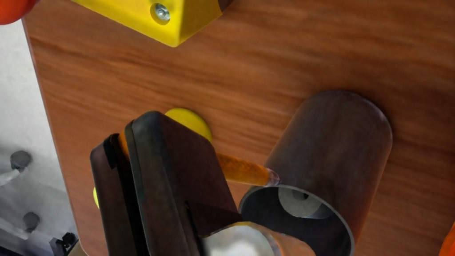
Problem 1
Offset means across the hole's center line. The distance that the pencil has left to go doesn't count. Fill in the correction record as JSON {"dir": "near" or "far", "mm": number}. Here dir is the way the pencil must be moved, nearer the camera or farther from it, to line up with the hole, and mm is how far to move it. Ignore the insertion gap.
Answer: {"dir": "far", "mm": 6.0}
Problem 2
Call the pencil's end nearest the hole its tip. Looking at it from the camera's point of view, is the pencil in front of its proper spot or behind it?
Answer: front
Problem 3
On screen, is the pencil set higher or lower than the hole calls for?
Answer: higher
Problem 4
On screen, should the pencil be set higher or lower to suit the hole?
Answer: lower
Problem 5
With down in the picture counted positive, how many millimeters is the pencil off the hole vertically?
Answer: -2.3 mm
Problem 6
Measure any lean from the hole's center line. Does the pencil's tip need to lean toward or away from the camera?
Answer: It needs to lean toward the camera.
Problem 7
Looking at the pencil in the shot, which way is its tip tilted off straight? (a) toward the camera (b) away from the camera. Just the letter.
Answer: b
